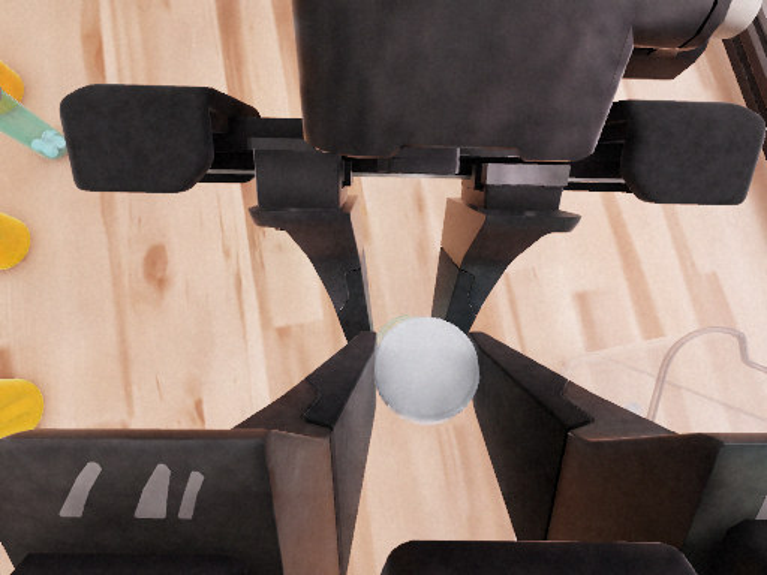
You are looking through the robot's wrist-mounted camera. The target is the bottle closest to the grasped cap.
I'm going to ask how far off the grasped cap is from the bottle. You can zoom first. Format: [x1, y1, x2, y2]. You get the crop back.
[290, 280, 510, 500]
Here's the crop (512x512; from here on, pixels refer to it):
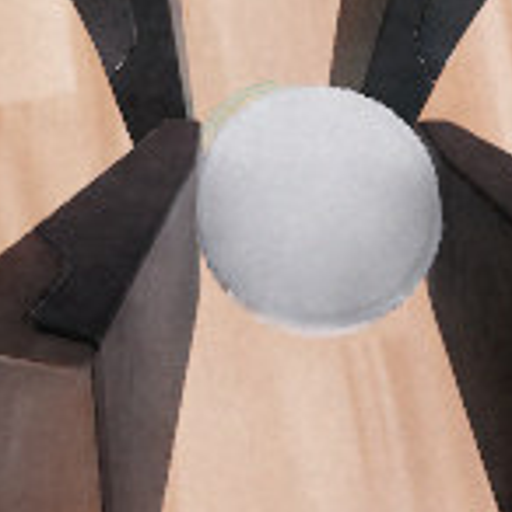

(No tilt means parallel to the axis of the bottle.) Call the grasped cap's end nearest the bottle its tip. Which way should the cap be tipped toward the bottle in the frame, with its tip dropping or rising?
rising

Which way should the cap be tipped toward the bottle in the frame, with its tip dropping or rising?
rising

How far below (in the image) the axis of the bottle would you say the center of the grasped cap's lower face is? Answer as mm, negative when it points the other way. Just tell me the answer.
4.0

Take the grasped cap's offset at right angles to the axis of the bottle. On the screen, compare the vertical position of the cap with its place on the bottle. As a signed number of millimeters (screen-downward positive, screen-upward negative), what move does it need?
-4.0 mm

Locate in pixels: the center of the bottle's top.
(292, 176)

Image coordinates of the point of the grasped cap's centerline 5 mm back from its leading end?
(316, 203)

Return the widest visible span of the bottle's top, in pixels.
191 px

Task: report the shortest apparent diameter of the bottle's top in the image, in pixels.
185 px

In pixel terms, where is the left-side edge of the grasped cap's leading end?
(194, 216)

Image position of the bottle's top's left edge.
(197, 176)

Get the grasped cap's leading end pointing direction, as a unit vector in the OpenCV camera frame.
[0.03, 0.43, 0.90]

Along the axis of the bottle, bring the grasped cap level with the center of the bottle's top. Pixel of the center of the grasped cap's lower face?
(302, 210)
